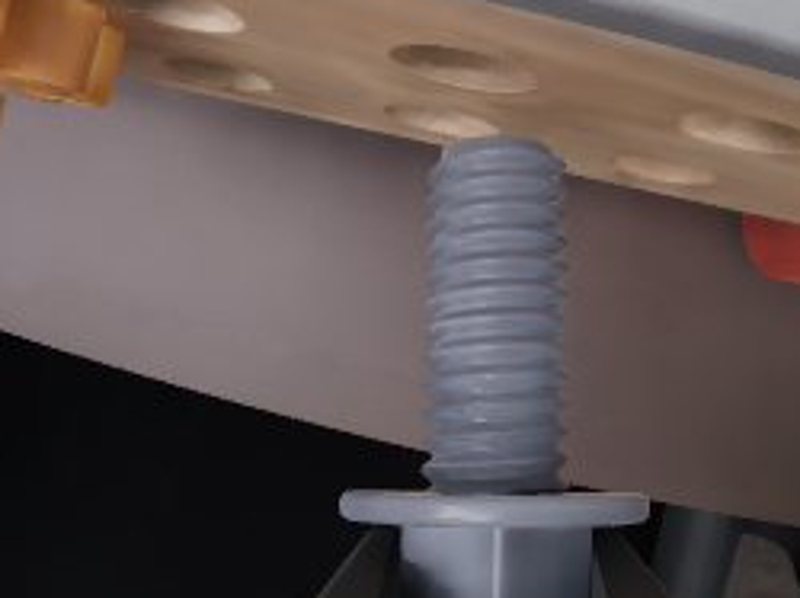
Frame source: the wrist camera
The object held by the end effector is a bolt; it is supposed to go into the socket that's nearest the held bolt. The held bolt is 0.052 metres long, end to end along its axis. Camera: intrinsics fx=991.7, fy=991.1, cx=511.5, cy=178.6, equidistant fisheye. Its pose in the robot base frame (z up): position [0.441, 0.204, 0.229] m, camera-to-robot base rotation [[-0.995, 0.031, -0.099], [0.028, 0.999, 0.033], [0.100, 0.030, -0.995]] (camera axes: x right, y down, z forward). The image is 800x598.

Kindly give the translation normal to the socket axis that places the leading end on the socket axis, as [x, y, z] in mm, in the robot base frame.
[6.2, -1.7, 0.8]
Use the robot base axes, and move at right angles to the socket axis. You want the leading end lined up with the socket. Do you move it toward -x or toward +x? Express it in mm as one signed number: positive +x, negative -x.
+6.2
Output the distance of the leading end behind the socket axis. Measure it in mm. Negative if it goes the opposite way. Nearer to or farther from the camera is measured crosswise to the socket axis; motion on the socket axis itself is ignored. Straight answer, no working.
+1.2
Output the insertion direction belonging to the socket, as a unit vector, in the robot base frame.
[-0.24, -0.96, -0.16]
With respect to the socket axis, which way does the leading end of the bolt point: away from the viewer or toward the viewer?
away
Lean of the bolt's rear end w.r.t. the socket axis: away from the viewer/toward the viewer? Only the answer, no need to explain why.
toward
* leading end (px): [502, 153]
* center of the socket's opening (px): [462, 69]
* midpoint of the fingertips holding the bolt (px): [493, 568]
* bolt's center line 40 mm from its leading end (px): [498, 508]
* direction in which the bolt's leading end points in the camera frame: [0.01, -0.95, 0.30]
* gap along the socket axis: 8.5 mm
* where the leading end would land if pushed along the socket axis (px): [516, 82]
